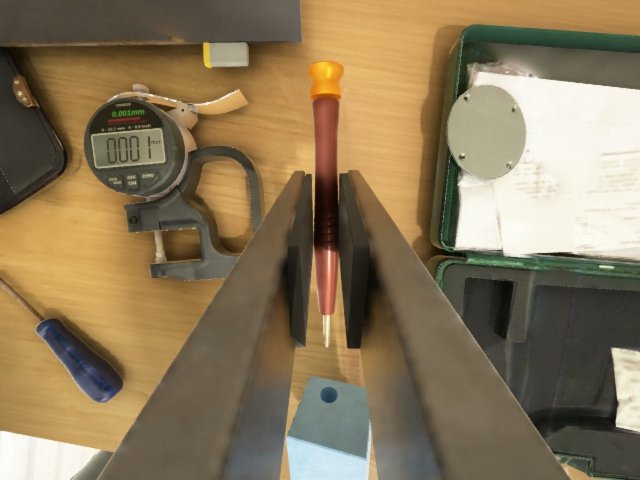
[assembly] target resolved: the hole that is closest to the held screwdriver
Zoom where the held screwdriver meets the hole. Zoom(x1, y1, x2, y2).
zoom(230, 250, 410, 430)
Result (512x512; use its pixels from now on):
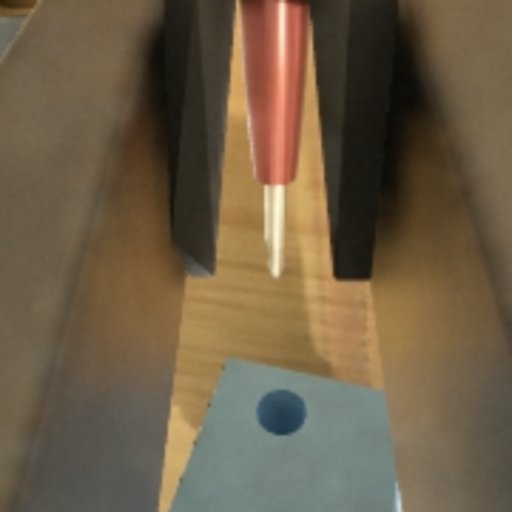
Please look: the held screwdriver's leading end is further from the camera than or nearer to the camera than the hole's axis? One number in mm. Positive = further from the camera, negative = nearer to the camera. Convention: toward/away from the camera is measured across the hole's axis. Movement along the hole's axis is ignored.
-3
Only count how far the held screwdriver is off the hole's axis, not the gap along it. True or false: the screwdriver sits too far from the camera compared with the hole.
False
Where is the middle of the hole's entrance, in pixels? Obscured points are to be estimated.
(281,411)
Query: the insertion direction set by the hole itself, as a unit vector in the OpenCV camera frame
[0.03, 0.95, 0.31]
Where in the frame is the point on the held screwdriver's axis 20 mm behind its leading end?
(275,170)
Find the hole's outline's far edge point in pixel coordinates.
(280,389)
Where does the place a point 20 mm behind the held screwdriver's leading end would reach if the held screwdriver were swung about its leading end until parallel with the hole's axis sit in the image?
(272,171)
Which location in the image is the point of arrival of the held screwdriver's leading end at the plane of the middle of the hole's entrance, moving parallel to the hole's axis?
(280,428)
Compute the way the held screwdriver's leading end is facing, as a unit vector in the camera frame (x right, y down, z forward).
[0.01, 0.96, 0.29]
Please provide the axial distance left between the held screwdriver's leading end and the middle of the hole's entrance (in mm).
31
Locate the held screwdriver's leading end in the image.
(276,280)
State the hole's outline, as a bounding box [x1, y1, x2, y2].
[256, 389, 306, 435]
